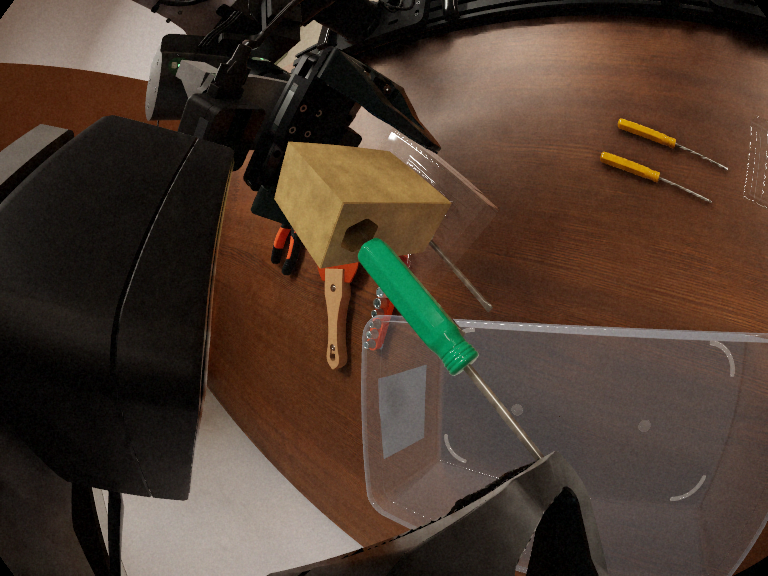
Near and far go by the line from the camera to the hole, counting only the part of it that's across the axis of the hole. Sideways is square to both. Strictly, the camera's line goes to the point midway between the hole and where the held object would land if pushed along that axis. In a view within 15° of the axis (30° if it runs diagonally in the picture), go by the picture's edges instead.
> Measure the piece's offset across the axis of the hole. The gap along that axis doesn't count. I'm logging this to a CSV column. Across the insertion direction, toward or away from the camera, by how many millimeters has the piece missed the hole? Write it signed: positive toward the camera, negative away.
1.8
